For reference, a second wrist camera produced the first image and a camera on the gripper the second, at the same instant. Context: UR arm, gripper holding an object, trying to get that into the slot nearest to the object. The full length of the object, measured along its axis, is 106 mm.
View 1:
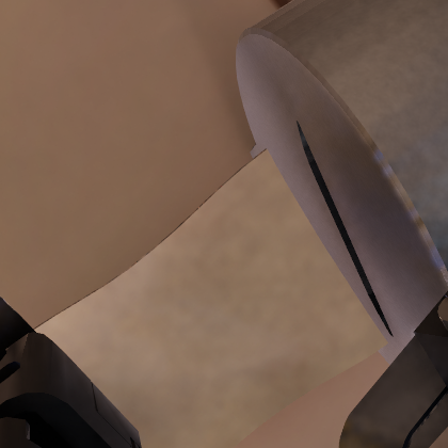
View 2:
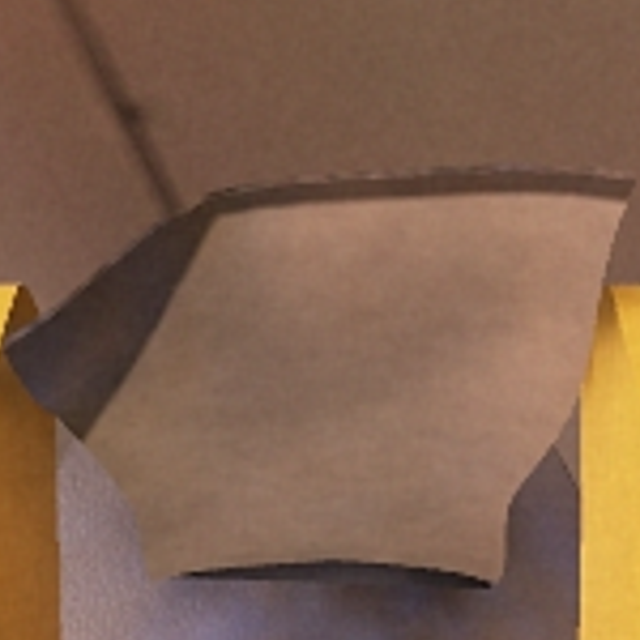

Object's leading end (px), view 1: (330, 249)
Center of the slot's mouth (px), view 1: (344, 234)
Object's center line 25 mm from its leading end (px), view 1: (240, 315)
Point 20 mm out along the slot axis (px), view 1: (268, 281)
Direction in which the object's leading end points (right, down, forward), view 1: [0.81, -0.59, -0.08]
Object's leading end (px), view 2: (324, 570)
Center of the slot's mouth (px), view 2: (322, 565)
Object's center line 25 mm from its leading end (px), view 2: (325, 519)
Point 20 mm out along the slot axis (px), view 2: (335, 526)
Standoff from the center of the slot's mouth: 5 mm
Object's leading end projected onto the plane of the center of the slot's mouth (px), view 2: (321, 578)
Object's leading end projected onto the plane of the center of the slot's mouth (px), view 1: (348, 238)
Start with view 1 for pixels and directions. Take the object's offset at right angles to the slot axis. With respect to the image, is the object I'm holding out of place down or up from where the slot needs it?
down
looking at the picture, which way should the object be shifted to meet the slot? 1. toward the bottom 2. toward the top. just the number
2
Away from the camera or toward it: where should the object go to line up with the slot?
Away from it
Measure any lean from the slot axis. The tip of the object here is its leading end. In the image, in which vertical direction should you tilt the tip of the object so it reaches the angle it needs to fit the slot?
Down
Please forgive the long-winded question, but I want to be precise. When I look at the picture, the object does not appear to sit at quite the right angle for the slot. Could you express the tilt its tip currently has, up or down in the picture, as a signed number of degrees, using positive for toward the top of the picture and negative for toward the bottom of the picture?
+5°
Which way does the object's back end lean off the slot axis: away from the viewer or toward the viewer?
Away
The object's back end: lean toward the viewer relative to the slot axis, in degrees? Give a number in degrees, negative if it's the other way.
-2
